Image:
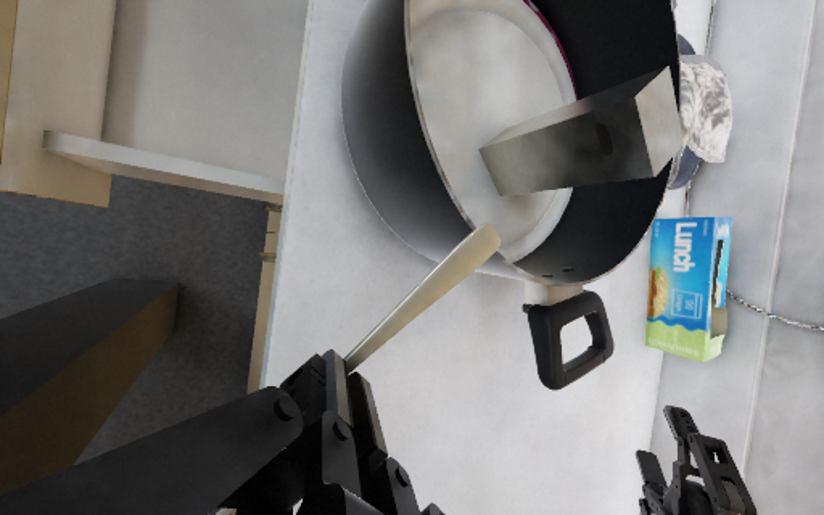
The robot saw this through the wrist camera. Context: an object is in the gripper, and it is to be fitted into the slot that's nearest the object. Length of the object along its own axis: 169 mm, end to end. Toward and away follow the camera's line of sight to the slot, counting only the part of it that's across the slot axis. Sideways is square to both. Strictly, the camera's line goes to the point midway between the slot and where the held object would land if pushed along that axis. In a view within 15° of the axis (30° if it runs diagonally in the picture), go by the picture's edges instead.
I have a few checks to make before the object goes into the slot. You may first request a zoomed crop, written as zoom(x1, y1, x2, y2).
zoom(350, 0, 660, 310)
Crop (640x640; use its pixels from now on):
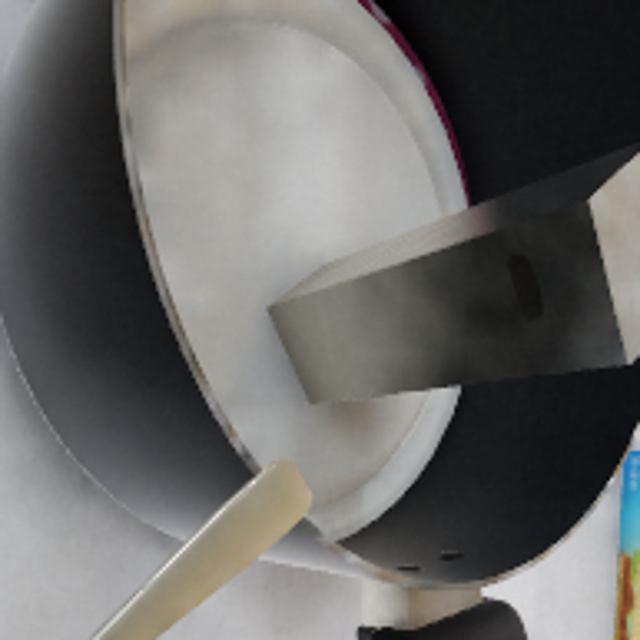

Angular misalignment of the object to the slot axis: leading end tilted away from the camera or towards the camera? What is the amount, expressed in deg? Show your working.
If it were straight, the object would be seen about 55° from end-on
It's seen about 68° from end-on
Its tail end leans 68 - 55 = 13° away from the camera, so its leading end points towards the camera
=> towards, 13 degrees

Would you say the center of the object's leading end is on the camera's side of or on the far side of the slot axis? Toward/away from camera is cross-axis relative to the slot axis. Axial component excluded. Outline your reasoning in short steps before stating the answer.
Leading end at (301, 478), slot at (526, 287)
Gap along the axis ≈ 87.7 mm
Pushed straight in, it lands at (511, 283)
Its miss has a component of 6.2 px away from the camera
Scale that way ≈ 4.01 px/mm
Offset = 6.2 / 4.01 = 1.5 mm
=> far side
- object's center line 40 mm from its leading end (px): (160, 606)
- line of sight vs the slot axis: 33 degrees
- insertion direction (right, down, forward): [0.72, -0.61, 0.34]
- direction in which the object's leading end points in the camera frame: [0.74, -0.65, 0.13]
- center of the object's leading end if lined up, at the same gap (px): (316, 487)
